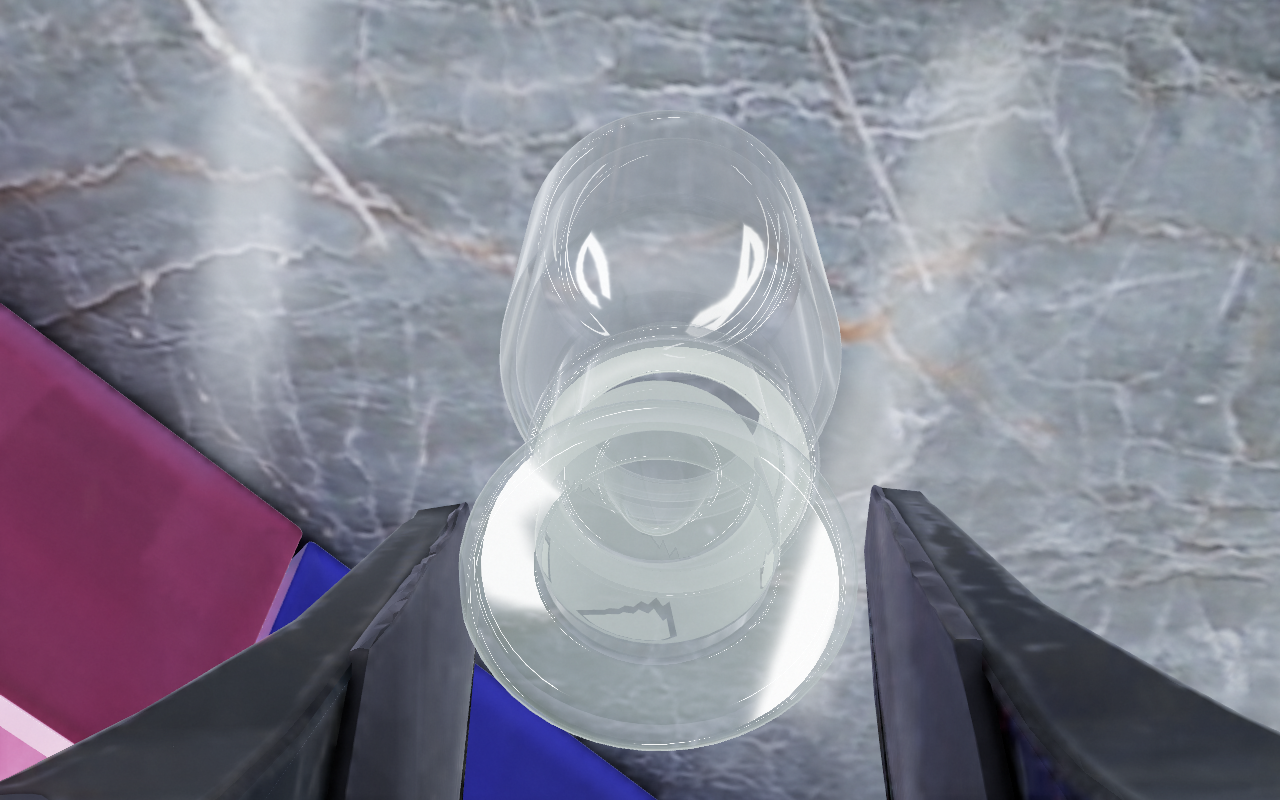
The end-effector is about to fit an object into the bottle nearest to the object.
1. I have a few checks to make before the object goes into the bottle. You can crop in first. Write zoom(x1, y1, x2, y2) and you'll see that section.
zoom(410, 280, 840, 710)
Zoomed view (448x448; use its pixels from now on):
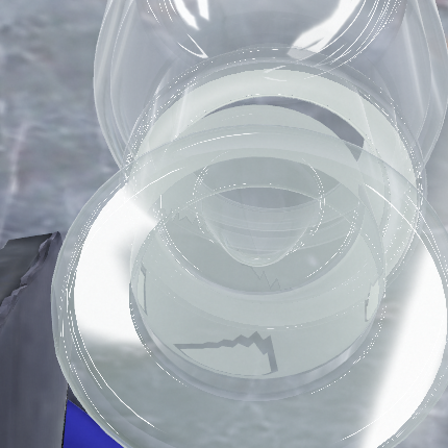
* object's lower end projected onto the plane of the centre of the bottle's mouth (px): (258, 167)
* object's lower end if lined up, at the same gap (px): (273, 238)
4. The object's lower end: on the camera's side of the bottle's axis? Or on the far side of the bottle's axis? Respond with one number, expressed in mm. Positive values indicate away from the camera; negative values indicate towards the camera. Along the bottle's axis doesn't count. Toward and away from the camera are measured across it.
-4.2
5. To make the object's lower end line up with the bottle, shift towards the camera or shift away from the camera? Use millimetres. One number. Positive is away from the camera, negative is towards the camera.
4.2
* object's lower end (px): (257, 202)
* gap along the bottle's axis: 8.3 mm
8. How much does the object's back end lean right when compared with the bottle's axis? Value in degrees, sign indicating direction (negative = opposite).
0
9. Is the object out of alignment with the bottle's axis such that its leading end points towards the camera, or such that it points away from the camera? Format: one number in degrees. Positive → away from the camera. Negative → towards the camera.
0
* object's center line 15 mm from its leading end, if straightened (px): (257, 275)
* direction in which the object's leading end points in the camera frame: [0.01, -0.43, 0.91]
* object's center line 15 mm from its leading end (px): (258, 276)
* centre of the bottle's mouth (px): (272, 201)
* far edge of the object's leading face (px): (258, 296)
